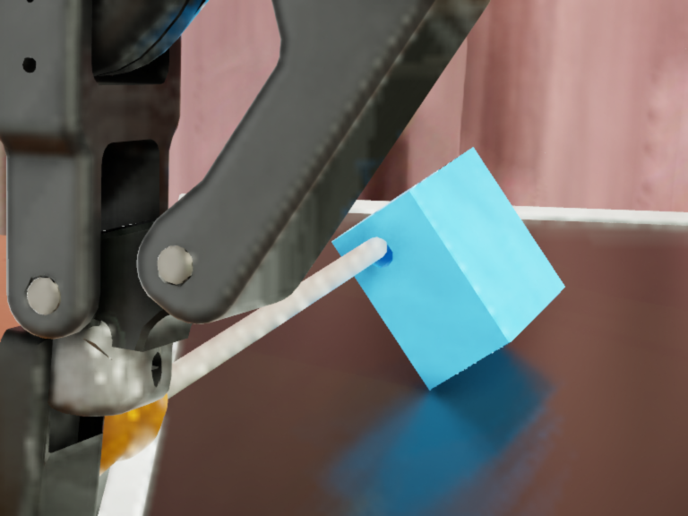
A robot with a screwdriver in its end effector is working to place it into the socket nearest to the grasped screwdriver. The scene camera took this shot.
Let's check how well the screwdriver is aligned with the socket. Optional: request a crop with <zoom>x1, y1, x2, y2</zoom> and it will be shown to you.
<zoom>340, 210, 440, 310</zoom>
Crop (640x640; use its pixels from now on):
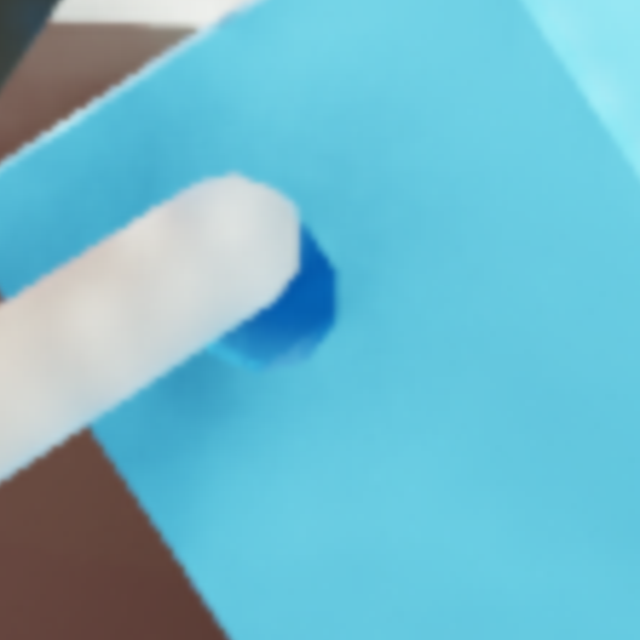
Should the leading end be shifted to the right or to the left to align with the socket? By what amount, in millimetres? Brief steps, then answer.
Leading end at (295, 203), socket at (258, 290)
Gap along the axis ≈ 0.1 mm
Pushed straight in, it lands at (297, 202)
Its miss has a component of 38.6 px to the right
Scale that way ≈ 27.71 px/mm
Offset = 38.6 / 27.71 = 1.4 mm
Answer: 1.4 mm left
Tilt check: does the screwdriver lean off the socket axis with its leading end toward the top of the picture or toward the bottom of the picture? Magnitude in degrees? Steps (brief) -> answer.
Leading end at (295, 203)
20 mm back along its center line: (85, 337)
If it were straight, that would be at (90, 350)
The difference has a component of 12.6 px toward the top of the picture
At about 29.13 px/mm, that's 12.6 / 29.13 = 0.4 mm
Its rear end leans asin(0.4 / 20) = 1° that way, so its leading end points toward the bottom of the picture
Answer: 1° down
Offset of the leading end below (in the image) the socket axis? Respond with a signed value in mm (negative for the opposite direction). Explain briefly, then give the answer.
Leading end at (295, 203), socket at (258, 290)
Gap along the axis ≈ 0.1 mm
Pushed straight in, it lands at (297, 202)
Its miss has a component of 91.9 px toward the top of the picture
Scale that way ≈ 27.99 px/mm
Offset = 91.9 / 27.99 = 3.3 mm
Answer: -3.3
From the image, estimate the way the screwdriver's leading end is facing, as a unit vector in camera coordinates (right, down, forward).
[0.36, -0.23, 0.90]
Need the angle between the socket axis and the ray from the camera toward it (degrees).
25
